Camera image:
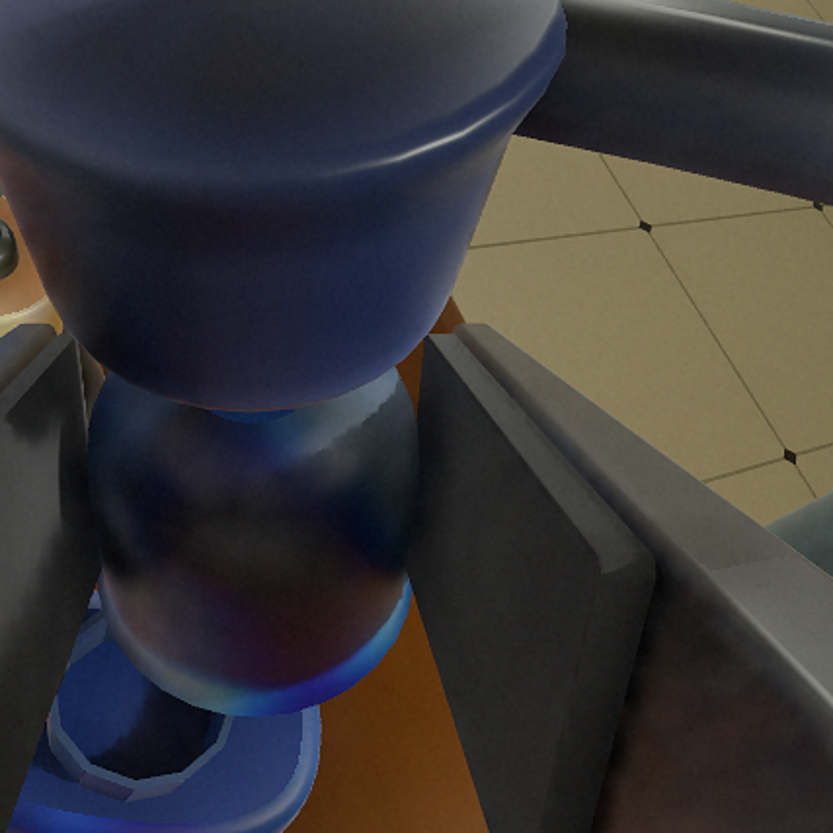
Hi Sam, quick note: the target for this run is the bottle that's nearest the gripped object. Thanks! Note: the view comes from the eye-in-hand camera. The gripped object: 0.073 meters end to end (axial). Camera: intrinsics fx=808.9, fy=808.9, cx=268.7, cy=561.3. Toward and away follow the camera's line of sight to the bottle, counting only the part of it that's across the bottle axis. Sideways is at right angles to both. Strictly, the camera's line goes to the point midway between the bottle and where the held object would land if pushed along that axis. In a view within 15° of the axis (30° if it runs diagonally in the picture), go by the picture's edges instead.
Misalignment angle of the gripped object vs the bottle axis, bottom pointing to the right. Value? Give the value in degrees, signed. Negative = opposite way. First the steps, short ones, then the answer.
Bottom at x=255, y=561
50 mm back along its center line: x=250, y=275
If it were straight, that would be at x=418, y=310
The difference has a component of 162.0 px to the left
At about 13.1 px/mm, that's 162.0 / 13.1 = 12.4 mm
Its upper end leans asin(12.4 / 50) = 14° that way, so its bottom points to the right
Answer: +14

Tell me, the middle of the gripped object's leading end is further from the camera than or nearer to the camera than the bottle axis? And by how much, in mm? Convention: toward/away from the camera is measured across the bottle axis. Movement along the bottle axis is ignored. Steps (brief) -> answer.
Bottom at x=255, y=561, bottle at x=145, y=690
Gap along the axis ≈ 38.3 mm
Pushed straight on, it lands at x=200, y=646
Its miss has a component of 65.5 px further from the camera
Scale that way ≈ 5.67 px/mm
Offset = 65.5 / 5.67 = 11.6 mm
Answer: further, 11.6 mm
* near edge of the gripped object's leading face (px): x=178, y=699
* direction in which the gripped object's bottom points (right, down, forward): [-0.01, 0.43, 0.90]
